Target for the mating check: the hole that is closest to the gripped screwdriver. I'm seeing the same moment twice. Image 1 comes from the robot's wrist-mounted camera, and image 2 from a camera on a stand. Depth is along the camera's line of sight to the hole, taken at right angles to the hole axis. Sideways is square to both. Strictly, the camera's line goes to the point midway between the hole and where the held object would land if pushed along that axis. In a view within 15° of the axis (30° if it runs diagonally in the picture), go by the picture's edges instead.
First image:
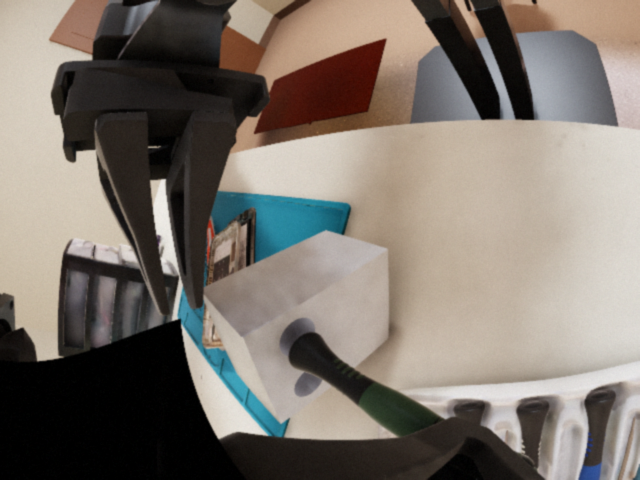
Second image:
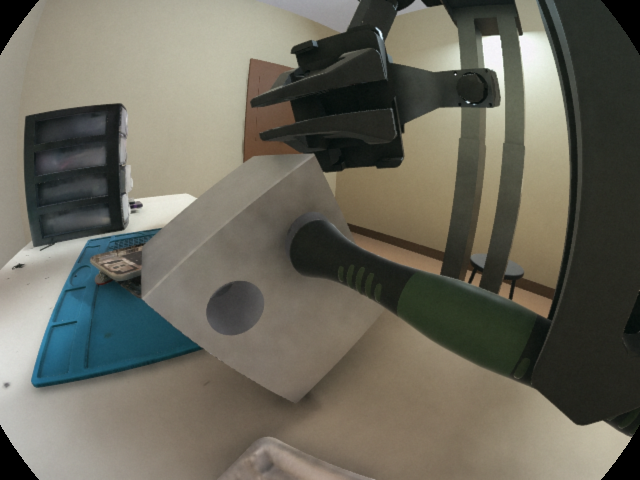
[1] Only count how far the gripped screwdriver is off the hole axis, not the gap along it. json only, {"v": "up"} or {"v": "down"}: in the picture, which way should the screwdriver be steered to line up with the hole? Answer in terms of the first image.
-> {"v": "up"}
